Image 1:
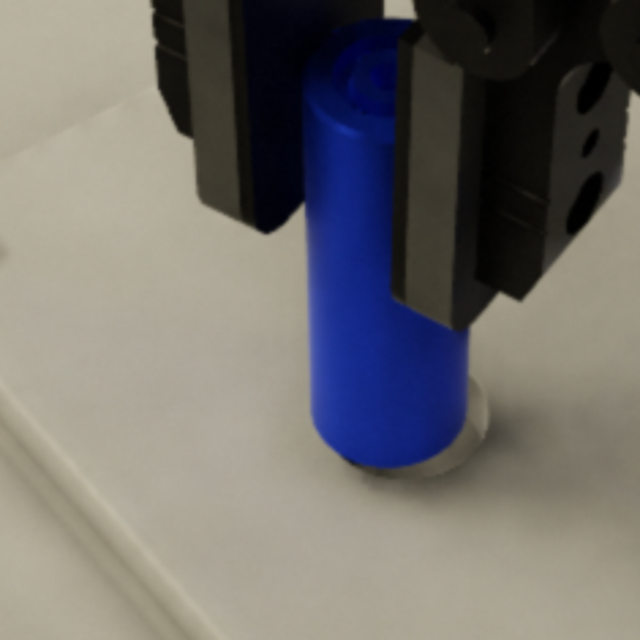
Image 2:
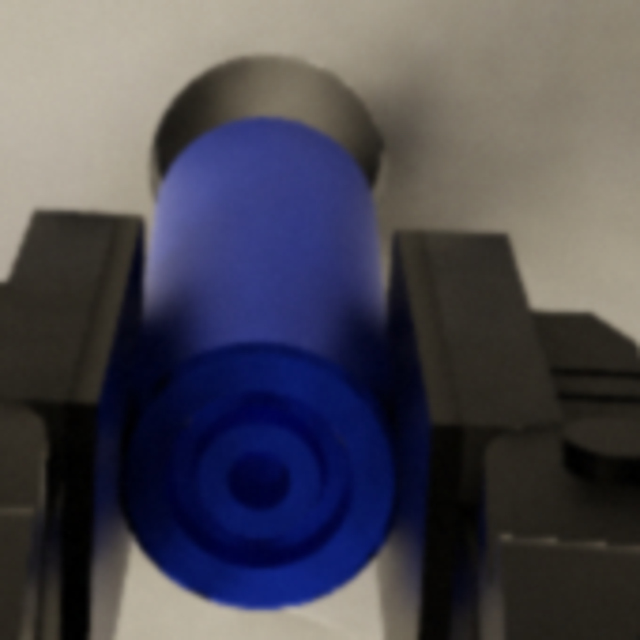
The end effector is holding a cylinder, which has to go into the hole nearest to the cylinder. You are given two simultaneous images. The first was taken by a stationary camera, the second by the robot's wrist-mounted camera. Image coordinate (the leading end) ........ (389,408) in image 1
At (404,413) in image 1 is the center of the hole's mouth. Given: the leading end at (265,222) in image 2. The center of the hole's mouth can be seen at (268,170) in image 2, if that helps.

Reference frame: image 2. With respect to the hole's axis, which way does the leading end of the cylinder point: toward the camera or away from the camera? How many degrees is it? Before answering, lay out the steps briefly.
If it were straight, the cylinder would be seen about 16° from end-on
It's seen about 17° from end-on
Its tail end leans 17 - 16 = 1° away from the camera, so its leading end points toward the camera
Answer: toward, 1°
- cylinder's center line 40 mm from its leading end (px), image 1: (389,144)
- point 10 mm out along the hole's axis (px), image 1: (406,350)
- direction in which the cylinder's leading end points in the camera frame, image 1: [-0.05, 0.65, 0.76]
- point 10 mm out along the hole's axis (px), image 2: (267,206)
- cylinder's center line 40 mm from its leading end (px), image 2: (260,421)
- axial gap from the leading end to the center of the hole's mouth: 3.7 mm
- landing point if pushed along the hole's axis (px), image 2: (265,208)
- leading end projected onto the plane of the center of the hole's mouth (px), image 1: (388,431)
